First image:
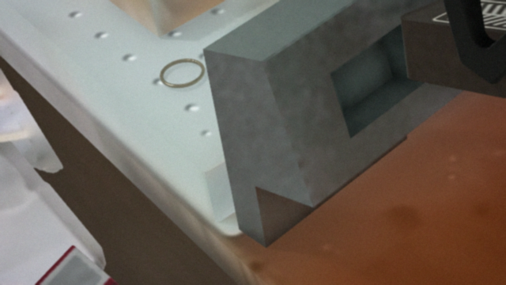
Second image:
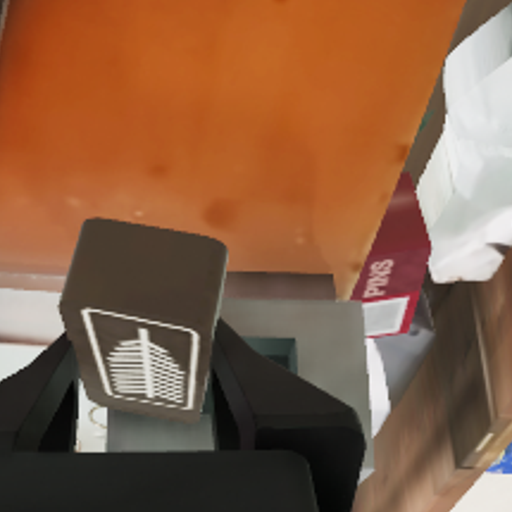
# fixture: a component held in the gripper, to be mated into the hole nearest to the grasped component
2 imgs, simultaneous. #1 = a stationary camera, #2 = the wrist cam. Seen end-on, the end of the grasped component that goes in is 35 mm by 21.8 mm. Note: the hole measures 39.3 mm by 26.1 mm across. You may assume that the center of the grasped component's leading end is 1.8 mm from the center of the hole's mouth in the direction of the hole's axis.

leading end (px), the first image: (430,33)
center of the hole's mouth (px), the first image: (379,78)
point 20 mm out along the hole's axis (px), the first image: (421,86)
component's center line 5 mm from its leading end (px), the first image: (440,35)
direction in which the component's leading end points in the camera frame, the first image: [-0.62, -0.18, 0.76]
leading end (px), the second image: (151,382)
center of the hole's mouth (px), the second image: (236,374)
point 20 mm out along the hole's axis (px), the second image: (241,351)
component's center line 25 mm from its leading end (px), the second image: (147,352)
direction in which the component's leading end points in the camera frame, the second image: [0.04, 0.37, 0.93]
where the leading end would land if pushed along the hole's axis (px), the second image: (151,384)
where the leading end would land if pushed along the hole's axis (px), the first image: (426,33)

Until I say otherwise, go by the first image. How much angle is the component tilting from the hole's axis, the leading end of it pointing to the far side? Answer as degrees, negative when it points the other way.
-1

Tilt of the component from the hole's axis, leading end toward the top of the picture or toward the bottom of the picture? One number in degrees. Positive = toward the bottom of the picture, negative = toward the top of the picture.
0

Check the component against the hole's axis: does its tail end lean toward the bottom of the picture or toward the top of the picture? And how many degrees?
0°

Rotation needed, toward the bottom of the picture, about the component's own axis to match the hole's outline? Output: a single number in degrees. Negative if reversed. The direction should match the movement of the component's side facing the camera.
11

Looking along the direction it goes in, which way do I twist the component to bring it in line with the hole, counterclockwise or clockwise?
Twist it 11° counterclockwise.

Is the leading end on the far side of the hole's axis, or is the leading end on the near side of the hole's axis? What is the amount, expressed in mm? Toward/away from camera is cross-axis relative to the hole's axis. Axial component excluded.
19.7 mm to the far side

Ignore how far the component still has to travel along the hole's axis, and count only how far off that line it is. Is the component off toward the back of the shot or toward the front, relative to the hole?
Toward the back
